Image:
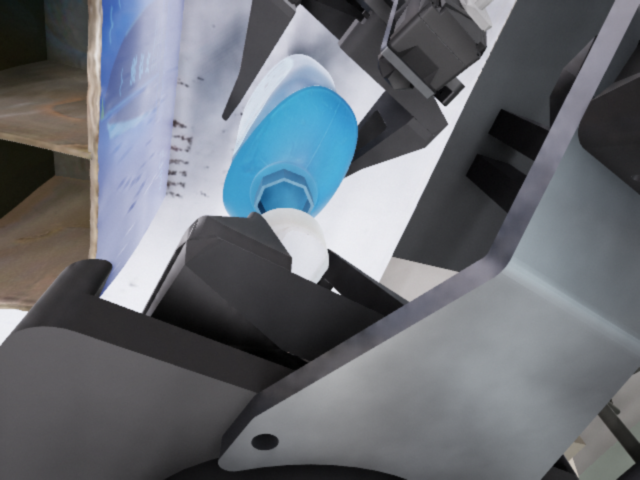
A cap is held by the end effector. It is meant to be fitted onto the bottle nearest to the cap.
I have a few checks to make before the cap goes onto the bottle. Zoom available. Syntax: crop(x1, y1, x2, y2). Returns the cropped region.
crop(200, 140, 370, 310)
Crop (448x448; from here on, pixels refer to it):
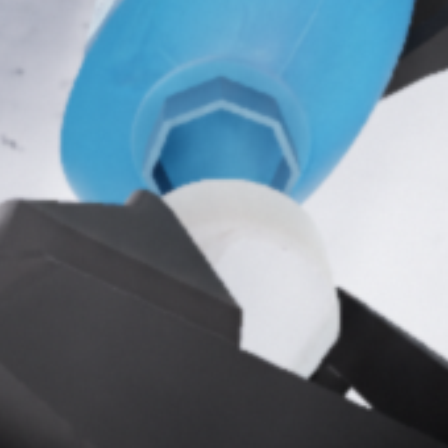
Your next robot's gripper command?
Move the cap 4.8 mm nearer to the camera. Then slide it straight on.
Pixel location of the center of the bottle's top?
[222, 173]
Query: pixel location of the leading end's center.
[225, 272]
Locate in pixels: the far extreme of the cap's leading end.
[229, 357]
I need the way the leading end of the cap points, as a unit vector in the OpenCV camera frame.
[-0.09, -0.50, 0.86]
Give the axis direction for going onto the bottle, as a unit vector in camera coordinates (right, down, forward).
[-0.10, -0.51, 0.85]
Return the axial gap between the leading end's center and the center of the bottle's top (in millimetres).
24.2
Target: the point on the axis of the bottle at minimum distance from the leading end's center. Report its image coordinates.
[225, 244]
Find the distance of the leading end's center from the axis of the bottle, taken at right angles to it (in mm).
4.8
